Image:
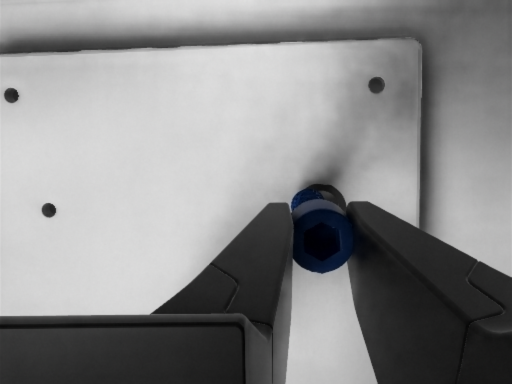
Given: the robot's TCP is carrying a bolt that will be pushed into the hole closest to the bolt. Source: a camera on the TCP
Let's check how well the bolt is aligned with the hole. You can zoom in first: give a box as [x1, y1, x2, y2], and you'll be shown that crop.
[270, 150, 380, 260]
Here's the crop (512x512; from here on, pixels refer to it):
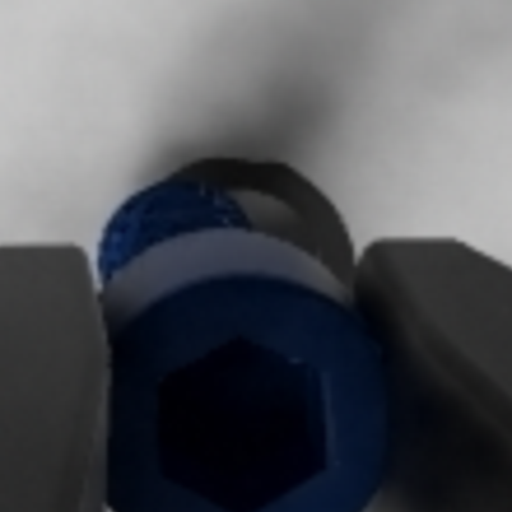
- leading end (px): [177, 255]
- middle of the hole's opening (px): [236, 273]
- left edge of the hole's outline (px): [151, 271]
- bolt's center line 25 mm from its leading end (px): [232, 404]
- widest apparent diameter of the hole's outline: 171 px
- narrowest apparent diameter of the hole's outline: 164 px
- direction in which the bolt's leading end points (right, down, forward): [0.00, -0.22, 0.97]
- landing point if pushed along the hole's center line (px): [178, 245]
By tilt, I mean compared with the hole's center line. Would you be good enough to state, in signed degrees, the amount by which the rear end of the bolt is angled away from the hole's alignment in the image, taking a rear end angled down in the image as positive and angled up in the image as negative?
+5°
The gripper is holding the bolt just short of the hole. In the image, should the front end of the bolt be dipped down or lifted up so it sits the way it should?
down
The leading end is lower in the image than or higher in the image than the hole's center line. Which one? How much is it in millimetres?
higher, 1.4 mm
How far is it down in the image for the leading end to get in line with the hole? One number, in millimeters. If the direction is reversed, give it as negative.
1.4
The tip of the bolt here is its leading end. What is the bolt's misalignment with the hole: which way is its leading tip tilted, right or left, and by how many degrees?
Left, 6 degrees
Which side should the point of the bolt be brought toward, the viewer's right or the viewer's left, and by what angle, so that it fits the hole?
The viewer's right, 6°
